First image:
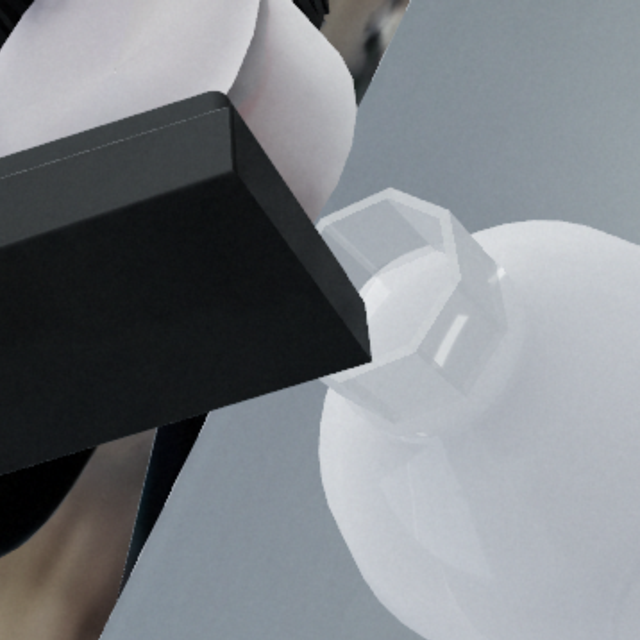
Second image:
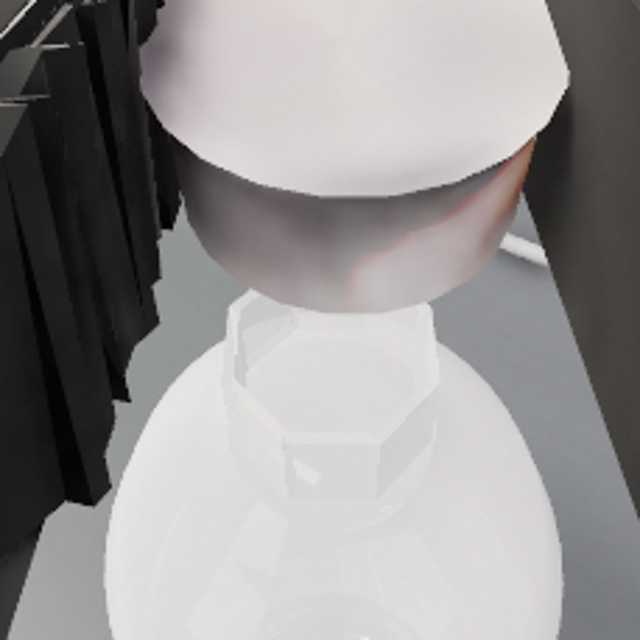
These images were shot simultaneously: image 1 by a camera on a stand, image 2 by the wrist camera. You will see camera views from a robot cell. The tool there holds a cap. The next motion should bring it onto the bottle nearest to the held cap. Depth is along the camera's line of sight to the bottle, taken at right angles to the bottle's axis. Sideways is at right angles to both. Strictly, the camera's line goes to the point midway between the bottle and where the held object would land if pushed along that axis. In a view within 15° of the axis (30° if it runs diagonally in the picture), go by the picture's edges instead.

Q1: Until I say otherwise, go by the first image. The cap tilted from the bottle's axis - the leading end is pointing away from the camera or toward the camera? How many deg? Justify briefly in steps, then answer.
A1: Leading end at (226, 163)
10 mm back along its center line: (157, 106)
If it were straight, that would be at (161, 104)
The difference has a component of 2.0 px away from the camera
At about 6.47 px/mm, that's 2.0 / 6.47 = 0.3 mm
Its tail end leans asin(0.3 / 10) = 2° that way, so its leading end points toward the camera
Answer: Toward, 2°

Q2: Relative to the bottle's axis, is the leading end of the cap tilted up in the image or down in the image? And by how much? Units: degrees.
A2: Up, 2°

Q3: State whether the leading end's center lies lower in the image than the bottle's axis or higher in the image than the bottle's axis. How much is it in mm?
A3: Lower, 0.7 mm

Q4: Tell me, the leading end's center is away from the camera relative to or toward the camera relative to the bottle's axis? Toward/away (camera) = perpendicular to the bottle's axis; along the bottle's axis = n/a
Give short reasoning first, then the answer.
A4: The first image: leading end at (226, 163), bottle at (365, 282)
The second image: leading end at (348, 169), bottle at (330, 342)
Let g be the gap along the axis, d the offset away from the first image's camera, and s the offset downward in the first image
s ≈ 0.7 mm
In the first image it looks 18.2 mm out along the axis: 0.69 g + 0.72 d = 18.2
In the second image it looks 15.7 mm out along the axis: 0.55 g - 0.45 d - 0.71 s = 15.7
Solving: g = 28.1 mm, d = -1.7 mm
Answer: Toward
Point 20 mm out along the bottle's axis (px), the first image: (270, 194)
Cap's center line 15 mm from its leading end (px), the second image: (349, 47)
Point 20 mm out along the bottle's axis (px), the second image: (329, 229)
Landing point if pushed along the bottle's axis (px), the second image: (345, 340)
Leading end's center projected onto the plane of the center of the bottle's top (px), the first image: (369, 293)

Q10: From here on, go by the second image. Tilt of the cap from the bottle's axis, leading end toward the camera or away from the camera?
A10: Away

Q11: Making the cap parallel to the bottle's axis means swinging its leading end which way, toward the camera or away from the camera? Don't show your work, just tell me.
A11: Toward
